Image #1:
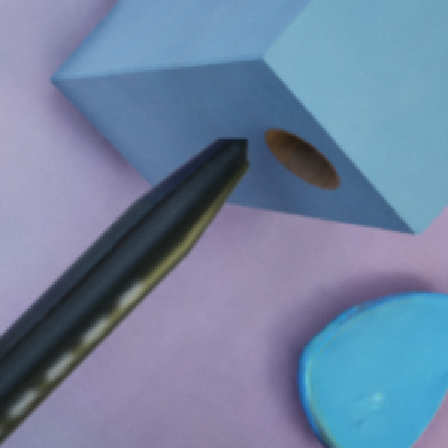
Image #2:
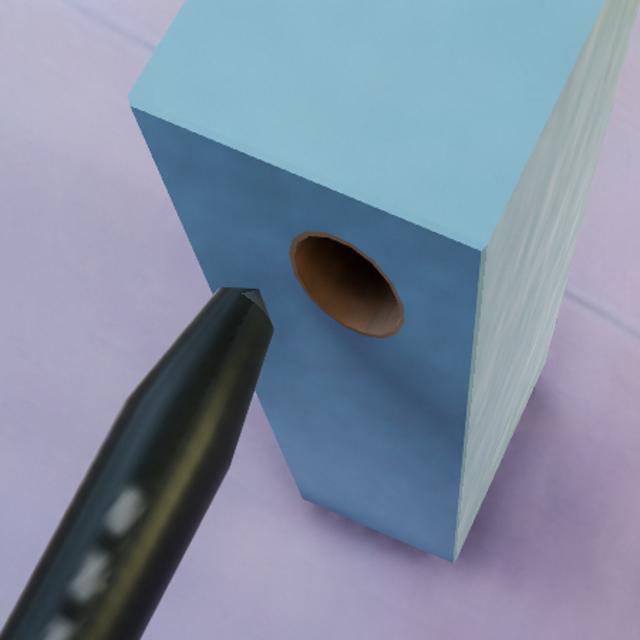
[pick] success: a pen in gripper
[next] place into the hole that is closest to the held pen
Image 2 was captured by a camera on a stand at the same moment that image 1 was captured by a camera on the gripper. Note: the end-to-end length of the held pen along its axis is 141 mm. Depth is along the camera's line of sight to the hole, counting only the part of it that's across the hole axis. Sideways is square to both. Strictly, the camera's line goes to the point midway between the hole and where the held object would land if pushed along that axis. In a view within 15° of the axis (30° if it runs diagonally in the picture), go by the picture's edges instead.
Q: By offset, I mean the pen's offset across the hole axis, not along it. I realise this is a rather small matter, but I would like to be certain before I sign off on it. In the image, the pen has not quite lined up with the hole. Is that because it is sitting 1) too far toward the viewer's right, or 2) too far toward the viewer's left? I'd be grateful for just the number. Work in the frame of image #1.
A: 2
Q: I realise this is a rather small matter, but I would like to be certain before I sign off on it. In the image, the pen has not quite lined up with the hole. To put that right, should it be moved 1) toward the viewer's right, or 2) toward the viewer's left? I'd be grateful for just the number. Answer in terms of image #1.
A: 1
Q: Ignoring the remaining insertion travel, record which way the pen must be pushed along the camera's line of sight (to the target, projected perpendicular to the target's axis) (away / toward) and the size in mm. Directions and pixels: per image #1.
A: Away, 3.3 mm
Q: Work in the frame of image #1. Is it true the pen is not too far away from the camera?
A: Yes
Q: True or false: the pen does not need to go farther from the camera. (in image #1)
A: False
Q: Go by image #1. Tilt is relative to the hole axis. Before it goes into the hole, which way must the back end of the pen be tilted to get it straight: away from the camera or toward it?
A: The back end must be tilted 2° toward the camera.
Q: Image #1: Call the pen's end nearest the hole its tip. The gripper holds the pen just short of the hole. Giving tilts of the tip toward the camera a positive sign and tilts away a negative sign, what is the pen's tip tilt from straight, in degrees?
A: +2°
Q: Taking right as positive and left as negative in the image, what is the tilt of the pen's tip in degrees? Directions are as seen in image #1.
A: 3°
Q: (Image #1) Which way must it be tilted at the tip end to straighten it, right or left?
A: left
